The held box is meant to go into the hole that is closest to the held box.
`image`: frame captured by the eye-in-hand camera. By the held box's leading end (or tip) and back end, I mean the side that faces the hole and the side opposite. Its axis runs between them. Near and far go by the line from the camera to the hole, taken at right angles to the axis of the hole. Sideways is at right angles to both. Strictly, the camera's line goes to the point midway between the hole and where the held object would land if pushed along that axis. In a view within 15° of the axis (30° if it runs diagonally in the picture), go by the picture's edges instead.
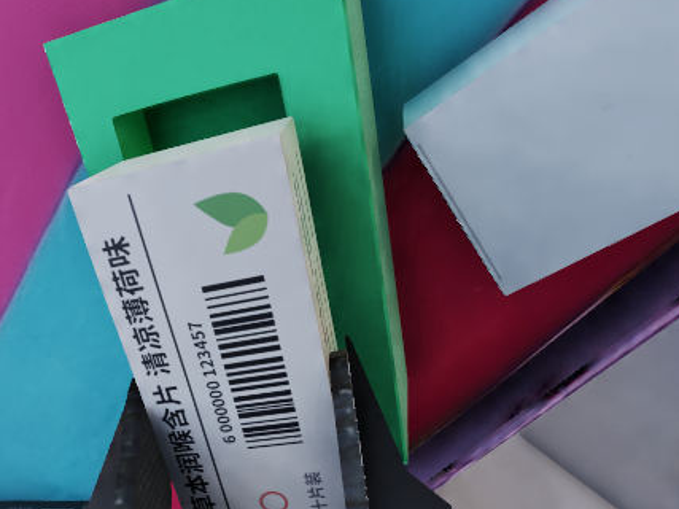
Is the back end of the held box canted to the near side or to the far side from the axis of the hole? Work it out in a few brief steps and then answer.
Leading end at (250, 320)
20 mm back along its center line: (234, 365)
If it were straight, that would be at (225, 369)
The difference has a component of 7.6 px to the near side
At about 4.61 px/mm, that's 7.6 / 4.61 = 1.6 mm
Its back end leans asin(1.6 / 20) = 5° that way, so its leading end points to the far side
Final answer: near side
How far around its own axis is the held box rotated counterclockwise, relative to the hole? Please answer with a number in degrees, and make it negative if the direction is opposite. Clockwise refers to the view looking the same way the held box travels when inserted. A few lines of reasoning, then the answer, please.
Across its leading end, its midline runs from (175, 333) to (330, 306)
Matched to the hole, that would run from (175, 332) to (330, 307)
So it's rolled about 1° counterclockwise
Final answer: 1
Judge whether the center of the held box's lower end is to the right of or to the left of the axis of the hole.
right
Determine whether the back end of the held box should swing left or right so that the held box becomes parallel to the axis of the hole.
left
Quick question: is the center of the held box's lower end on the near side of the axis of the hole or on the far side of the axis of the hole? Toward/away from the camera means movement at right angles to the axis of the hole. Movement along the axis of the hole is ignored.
far side
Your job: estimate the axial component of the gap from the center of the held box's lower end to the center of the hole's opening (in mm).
6.5
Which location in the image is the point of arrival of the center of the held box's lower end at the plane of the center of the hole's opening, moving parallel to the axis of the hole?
(256, 307)
